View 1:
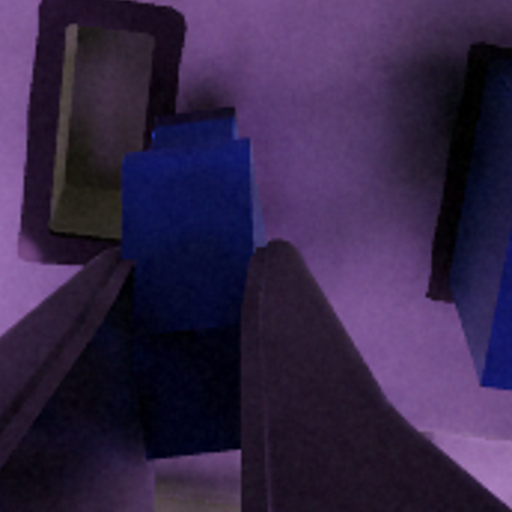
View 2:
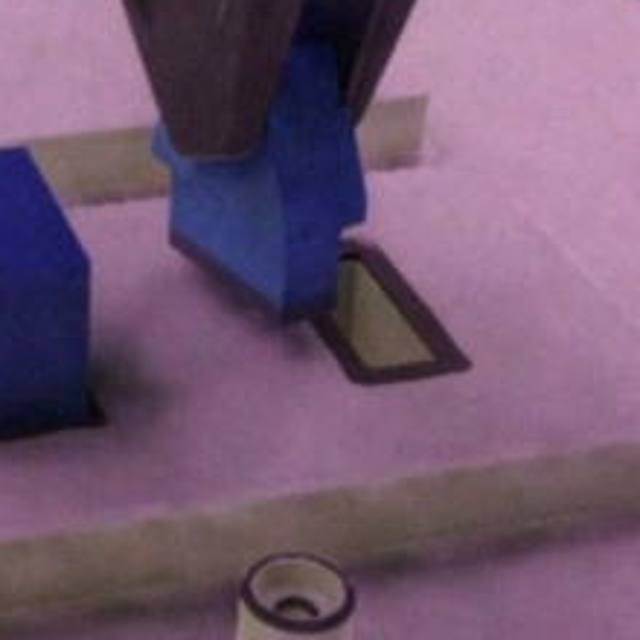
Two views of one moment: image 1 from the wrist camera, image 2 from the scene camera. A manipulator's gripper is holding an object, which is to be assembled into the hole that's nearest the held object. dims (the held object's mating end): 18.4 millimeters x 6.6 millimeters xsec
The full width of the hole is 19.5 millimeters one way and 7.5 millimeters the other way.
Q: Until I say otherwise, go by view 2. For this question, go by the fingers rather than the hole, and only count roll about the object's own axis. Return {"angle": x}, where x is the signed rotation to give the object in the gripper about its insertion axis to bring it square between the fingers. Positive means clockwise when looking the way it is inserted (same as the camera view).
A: {"angle": 4}

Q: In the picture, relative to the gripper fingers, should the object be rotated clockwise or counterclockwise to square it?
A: It should be rotated clockwise.

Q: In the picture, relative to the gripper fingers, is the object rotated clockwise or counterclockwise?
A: It's rotated counterclockwise.

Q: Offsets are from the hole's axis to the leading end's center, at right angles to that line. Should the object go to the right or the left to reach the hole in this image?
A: The right

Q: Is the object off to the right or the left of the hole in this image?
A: The left

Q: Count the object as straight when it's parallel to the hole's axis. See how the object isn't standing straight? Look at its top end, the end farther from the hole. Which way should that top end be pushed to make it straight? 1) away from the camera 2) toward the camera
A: 2

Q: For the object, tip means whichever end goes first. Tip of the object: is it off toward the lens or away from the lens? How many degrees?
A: Toward the lens, 2°

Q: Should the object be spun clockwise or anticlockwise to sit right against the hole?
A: clockwise
